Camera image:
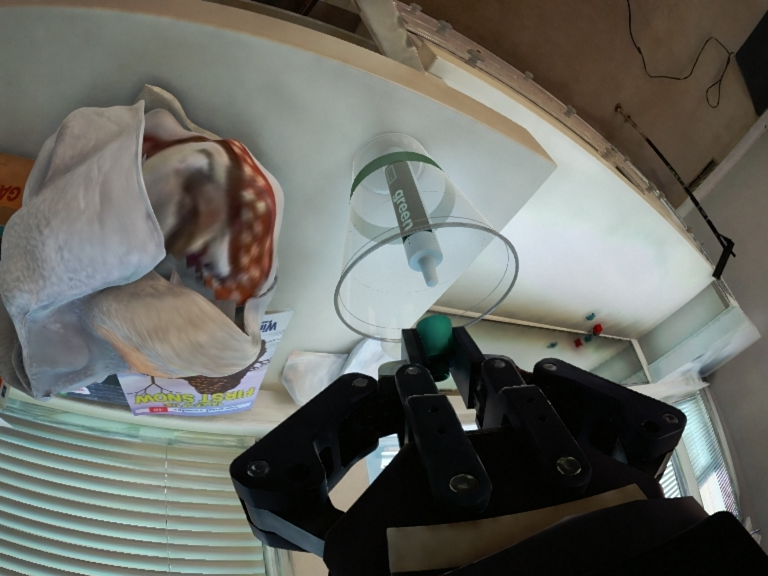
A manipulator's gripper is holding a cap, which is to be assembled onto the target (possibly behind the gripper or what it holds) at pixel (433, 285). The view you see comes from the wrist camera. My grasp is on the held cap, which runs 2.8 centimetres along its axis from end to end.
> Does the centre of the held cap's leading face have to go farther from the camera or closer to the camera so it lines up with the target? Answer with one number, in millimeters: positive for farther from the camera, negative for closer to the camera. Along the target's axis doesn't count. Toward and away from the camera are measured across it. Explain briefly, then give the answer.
Leading end at (433, 324), target at (433, 285)
Gap along the axis ≈ 14.7 mm
Pushed straight on, it lands at (426, 298)
Its miss has a component of 10.8 px farther from the camera
Scale that way ≈ 1.16 px/mm
Offset = 10.8 / 1.16 = 9.3 mm
Answer: -9.3
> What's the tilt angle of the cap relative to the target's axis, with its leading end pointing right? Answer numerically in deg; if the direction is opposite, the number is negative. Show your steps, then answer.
Leading end at (433, 324)
20 mm back along its center line: (436, 362)
If it were straight, that would be at (443, 361)
The difference has a component of 6.6 px left
At about 2.26 px/mm, that's 6.6 / 2.26 = 2.9 mm
Its rear end leans asin(2.9 / 20) = 8° that way, so its leading end points right
Answer: +8
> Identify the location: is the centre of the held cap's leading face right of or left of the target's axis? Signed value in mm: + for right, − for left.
-5.2
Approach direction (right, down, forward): [-0.16, -0.79, 0.59]
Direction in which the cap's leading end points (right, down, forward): [-0.01, -0.80, 0.60]
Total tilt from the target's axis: 9 degrees
